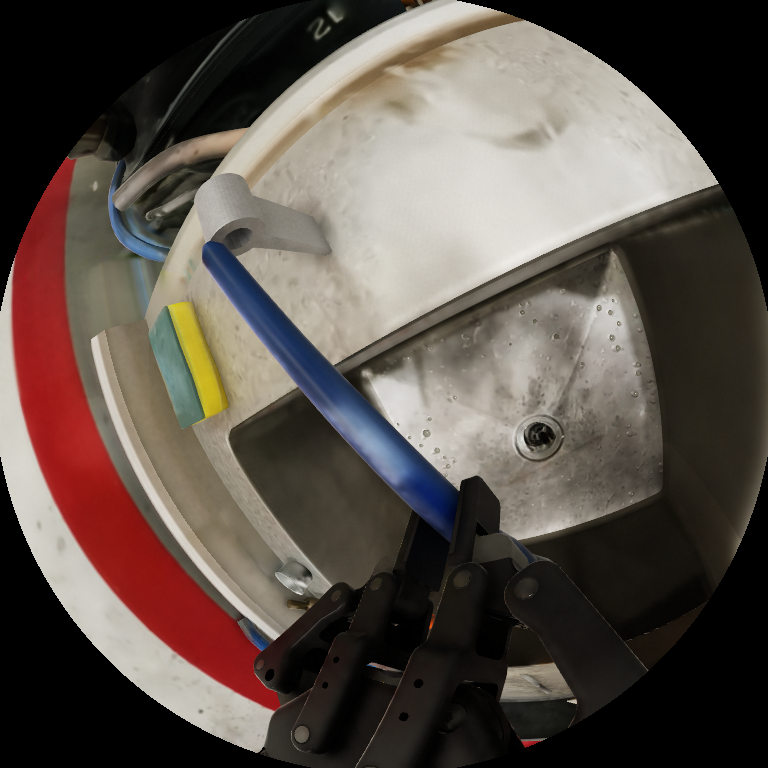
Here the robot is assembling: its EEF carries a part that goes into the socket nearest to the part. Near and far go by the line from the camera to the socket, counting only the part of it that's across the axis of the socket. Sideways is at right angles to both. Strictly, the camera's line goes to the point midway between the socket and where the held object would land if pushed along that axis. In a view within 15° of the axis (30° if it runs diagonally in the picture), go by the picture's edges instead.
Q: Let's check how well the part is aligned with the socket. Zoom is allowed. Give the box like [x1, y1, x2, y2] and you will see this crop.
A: [120, 180, 280, 340]
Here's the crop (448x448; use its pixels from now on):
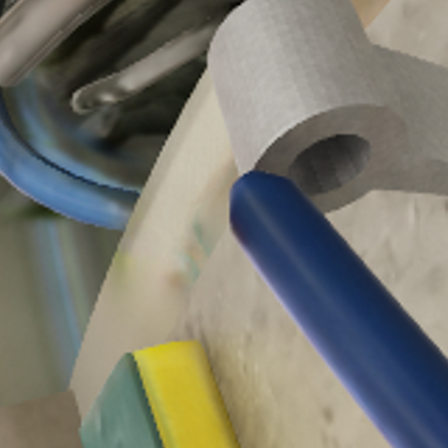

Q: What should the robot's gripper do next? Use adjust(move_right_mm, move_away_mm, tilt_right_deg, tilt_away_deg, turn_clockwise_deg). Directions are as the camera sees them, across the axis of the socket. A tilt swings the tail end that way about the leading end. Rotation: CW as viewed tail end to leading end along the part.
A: adjust(10.9, 6.8, -14, -2, 0)
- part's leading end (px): (246, 186)
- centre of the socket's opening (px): (329, 165)
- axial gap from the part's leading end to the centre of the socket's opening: 2.4 mm
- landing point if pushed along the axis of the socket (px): (242, 172)
